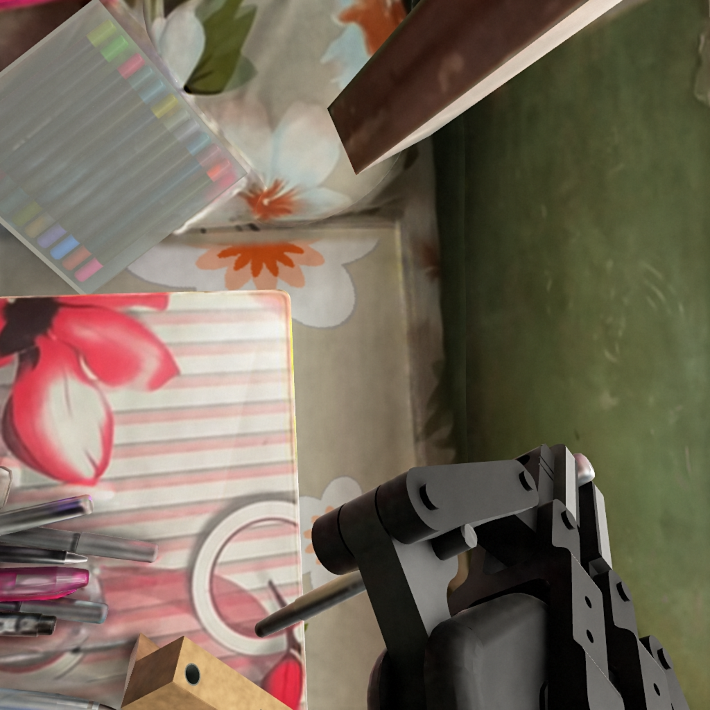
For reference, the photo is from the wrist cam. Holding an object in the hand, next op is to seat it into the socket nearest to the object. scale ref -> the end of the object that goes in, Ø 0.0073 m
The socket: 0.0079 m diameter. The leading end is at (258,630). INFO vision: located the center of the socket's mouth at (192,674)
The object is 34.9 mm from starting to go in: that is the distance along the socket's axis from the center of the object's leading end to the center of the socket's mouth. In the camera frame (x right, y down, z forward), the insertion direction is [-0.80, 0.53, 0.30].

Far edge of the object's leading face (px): (263,628)
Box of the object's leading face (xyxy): [253, 622, 264, 638]
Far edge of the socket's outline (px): (198,671)
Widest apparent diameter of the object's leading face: 16 px
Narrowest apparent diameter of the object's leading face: 11 px
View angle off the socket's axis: 47 degrees
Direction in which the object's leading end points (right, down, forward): [-0.75, 0.53, 0.40]
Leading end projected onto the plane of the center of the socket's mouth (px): (199,661)
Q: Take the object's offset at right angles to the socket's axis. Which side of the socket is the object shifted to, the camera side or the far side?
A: The far side, 6.6 mm.
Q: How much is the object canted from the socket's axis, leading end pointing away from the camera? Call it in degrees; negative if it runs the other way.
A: 7
